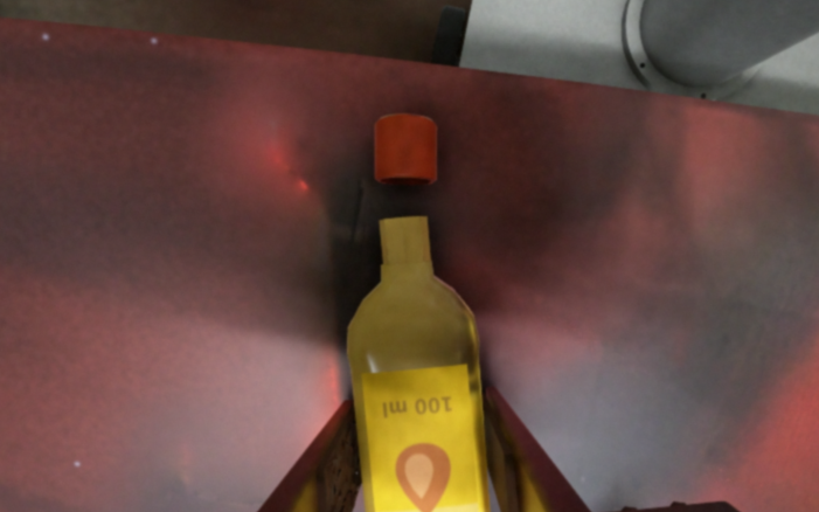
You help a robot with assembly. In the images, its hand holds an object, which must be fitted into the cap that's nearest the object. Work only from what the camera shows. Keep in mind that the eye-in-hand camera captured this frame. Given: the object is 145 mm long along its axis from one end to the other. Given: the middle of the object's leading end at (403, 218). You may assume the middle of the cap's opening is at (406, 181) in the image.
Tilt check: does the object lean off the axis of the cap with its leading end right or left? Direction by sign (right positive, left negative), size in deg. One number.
-5

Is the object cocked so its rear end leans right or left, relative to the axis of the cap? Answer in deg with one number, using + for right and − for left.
5

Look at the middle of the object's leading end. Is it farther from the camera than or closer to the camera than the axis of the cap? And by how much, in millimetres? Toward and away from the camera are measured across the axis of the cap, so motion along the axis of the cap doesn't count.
Can't tell exactly from this view: probably between 7.0 mm closer and 5.0 mm farther. A closer look or another angle would help.
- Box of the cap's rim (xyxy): [379, 177, 431, 184]
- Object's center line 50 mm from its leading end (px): (416, 365)
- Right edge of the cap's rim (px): (432, 181)
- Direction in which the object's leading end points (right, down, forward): [-0.08, -0.99, -0.07]
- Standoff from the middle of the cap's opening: 12.3 mm
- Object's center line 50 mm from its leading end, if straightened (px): (402, 366)
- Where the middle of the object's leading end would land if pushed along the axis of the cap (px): (403, 180)
